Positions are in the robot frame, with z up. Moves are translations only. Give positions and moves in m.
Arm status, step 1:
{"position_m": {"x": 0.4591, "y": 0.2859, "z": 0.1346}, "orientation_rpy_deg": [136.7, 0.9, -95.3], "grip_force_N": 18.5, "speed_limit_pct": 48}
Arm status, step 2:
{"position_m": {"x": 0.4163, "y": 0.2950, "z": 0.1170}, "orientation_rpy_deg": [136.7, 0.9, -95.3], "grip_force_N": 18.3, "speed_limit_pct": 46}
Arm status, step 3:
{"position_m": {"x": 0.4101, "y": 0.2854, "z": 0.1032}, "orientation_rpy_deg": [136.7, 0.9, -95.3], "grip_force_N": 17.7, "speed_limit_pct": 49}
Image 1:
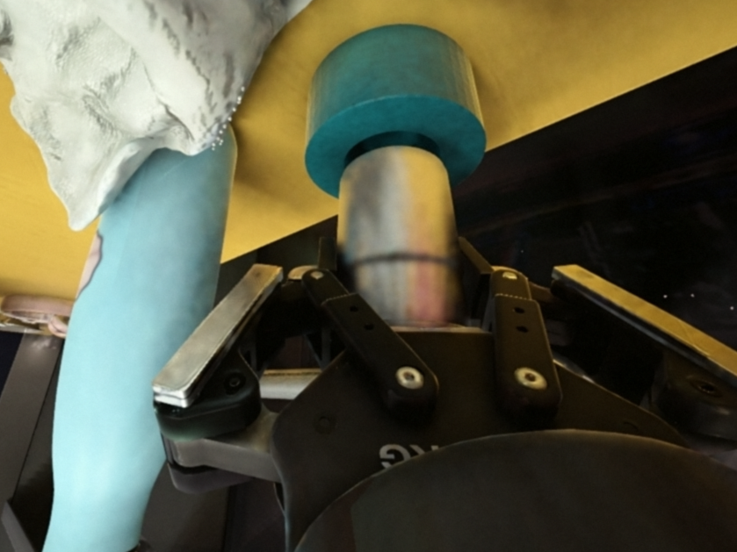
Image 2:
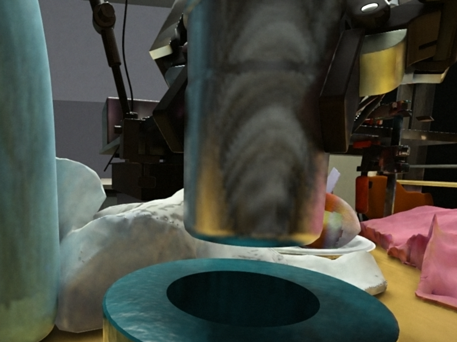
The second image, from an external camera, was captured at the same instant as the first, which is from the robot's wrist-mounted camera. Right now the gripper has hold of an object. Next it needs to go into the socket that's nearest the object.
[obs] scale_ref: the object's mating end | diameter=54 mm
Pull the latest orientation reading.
[136.7, 0.9, -95.3]
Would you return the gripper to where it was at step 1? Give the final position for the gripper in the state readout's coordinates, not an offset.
{"x": 0.4591, "y": 0.2859, "z": 0.1346}
